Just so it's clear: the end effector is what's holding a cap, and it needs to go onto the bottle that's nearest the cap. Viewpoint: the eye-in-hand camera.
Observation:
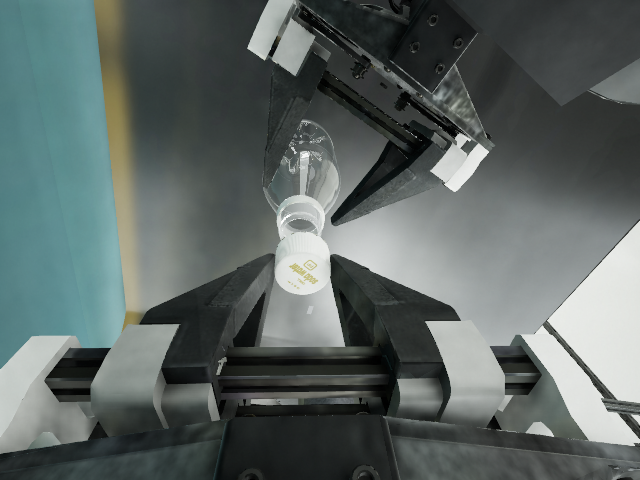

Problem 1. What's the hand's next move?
Shift the cap 1.9 mm left and 4.2 mm to the near side. Then slide it straight on.
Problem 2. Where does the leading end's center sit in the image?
(302, 253)
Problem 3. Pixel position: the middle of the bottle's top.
(300, 235)
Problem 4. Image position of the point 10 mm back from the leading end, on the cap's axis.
(302, 264)
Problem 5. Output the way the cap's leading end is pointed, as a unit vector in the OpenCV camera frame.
[-0.05, -0.55, 0.83]
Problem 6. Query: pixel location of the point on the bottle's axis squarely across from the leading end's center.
(299, 247)
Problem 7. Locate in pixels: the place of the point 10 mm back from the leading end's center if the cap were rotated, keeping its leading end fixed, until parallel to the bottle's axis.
(302, 264)
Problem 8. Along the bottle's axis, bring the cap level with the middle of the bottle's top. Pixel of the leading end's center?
(302, 241)
